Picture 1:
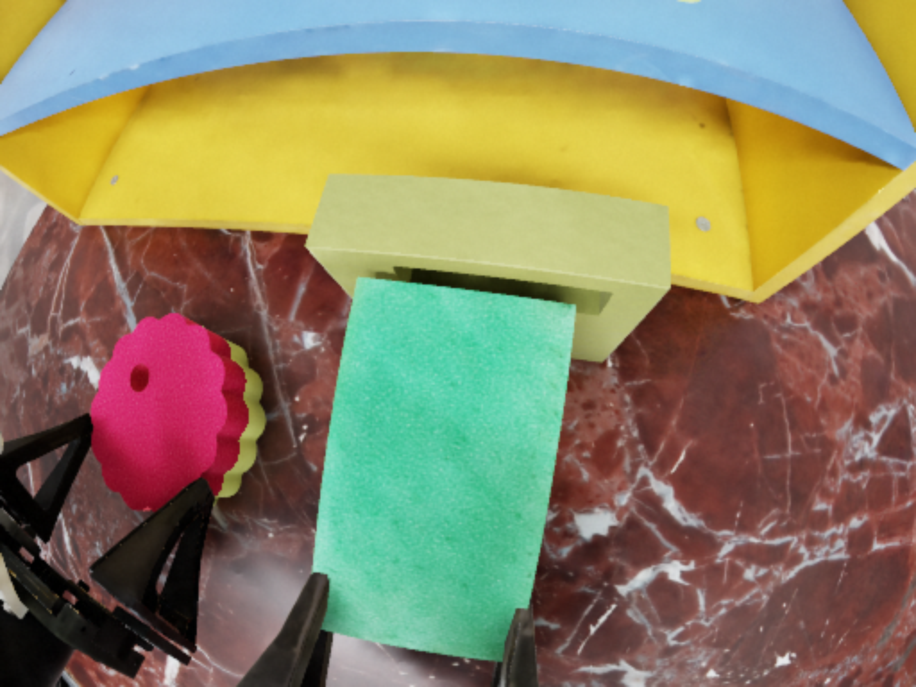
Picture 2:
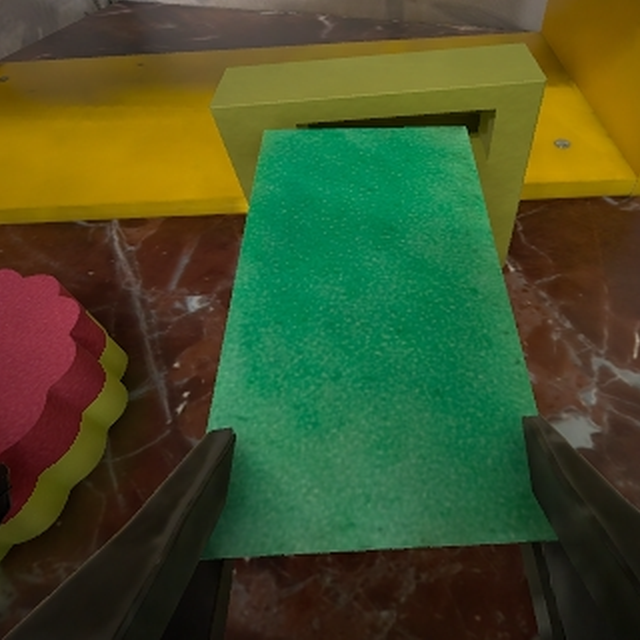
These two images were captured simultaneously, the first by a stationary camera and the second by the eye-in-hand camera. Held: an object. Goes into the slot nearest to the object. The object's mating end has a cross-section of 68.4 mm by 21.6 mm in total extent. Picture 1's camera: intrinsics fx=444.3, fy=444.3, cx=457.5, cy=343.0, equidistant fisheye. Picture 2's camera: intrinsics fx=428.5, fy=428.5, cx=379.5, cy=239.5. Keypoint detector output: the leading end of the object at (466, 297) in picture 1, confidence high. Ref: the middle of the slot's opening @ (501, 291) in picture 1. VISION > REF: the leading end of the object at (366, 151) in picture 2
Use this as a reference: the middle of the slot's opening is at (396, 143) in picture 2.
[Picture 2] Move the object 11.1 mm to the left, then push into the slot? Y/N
No. That move goes the wrong way. Swing the object's rear end 6 degrees nearer to the camera, pivoting on its leading end. Roll it 4 degrees anticlockwise, as seen from its rear end. Move the object 11.1 mm to the right. Then slide it straight in.
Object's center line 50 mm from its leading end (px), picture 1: (443, 451)
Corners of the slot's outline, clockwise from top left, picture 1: (391, 265), (613, 292), (599, 316), (406, 291)
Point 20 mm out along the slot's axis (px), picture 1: (493, 350)
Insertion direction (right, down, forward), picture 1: [0.16, -0.96, 0.24]
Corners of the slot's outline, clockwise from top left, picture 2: (295, 123), (496, 107), (488, 161), (308, 175)
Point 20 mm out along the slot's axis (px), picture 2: (400, 178)
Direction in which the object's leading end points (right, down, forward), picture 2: [-0.04, -0.80, 0.60]
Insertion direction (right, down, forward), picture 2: [-0.03, -0.73, 0.68]
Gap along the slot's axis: 3.8 mm
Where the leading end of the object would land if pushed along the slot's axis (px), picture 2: (366, 145)
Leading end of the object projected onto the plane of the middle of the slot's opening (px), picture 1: (468, 286)
